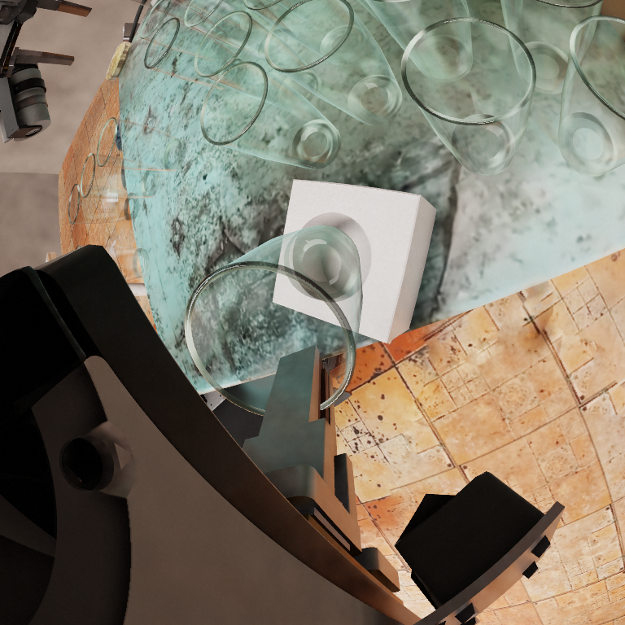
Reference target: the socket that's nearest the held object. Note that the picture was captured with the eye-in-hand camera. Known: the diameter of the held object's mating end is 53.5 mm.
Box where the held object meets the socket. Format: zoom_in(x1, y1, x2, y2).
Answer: zoom_in(70, 180, 420, 530)
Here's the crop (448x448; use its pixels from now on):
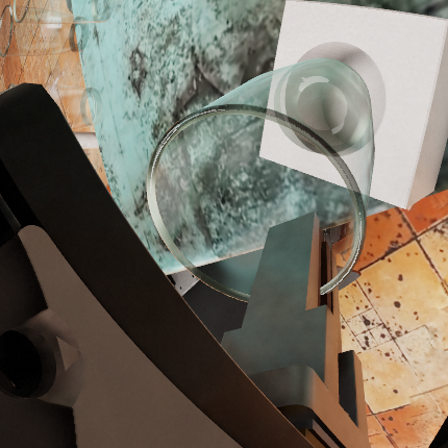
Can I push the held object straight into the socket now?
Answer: Not yet. Swing the held object's back end 16° toward the top of the picture and 20° further from the camera, pivoting on its leading end. Move the held object 2 mm toward the top of the picture and 2 mm further from the camera. Then slide it straight in.
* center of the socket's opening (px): [331, 99]
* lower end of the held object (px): [324, 103]
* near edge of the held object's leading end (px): [371, 100]
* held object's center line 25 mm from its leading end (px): [313, 118]
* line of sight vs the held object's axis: 19°
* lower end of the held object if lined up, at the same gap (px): [321, 98]
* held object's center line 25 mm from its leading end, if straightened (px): [295, 102]
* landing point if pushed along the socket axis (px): [335, 103]
